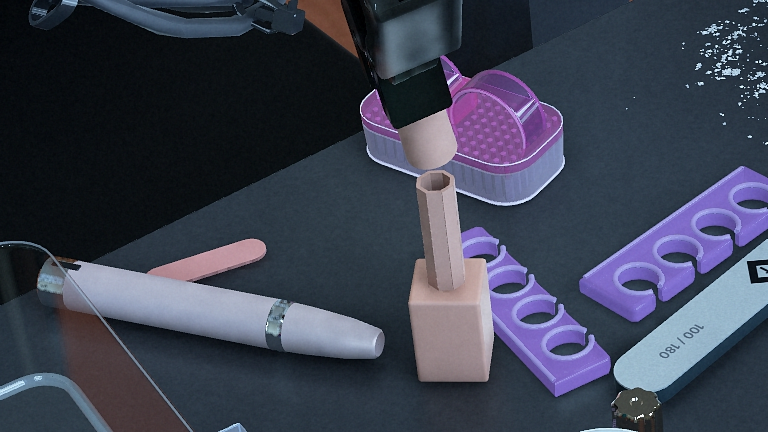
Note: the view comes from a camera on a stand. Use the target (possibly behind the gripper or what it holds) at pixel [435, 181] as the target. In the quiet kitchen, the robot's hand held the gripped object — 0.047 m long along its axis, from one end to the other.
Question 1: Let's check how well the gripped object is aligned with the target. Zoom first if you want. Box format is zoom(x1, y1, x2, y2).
zoom(380, 90, 490, 200)
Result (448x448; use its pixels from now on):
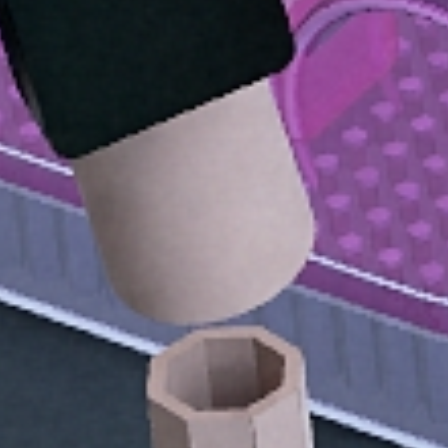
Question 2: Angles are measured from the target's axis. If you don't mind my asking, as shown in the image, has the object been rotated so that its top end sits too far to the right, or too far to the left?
Its top end sits 8° too far to the left.
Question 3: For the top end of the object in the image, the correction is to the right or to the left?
right
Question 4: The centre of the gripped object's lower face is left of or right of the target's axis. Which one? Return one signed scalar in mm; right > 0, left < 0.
0
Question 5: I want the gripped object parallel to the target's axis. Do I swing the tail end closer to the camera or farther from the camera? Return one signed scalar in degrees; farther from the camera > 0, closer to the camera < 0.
7
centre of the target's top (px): (224, 373)
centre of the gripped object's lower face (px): (210, 246)
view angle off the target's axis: 53°
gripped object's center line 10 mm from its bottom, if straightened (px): (198, 149)
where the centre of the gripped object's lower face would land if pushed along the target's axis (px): (226, 374)
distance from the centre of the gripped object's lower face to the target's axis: 0 mm
